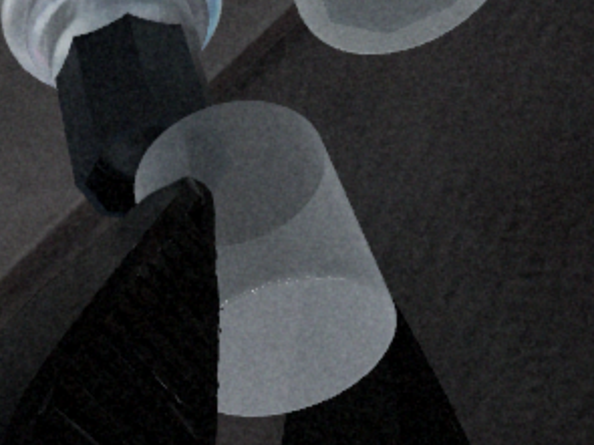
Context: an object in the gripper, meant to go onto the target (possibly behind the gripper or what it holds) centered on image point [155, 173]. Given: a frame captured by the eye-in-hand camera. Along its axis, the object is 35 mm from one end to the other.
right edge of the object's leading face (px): (324, 151)
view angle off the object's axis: 44.6°
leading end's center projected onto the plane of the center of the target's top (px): (224, 157)
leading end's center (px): (231, 178)
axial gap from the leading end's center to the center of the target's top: 4.6 mm
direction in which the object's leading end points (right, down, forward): [-0.21, -0.70, 0.68]
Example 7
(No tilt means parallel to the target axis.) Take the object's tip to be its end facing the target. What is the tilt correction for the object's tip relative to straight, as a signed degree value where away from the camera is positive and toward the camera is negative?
-8.3°
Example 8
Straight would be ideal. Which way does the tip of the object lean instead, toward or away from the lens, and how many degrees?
Away from the lens, 8.3°
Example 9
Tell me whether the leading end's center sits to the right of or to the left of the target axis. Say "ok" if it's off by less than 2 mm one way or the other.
right
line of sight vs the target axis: 51.3°
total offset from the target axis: 11.6 mm
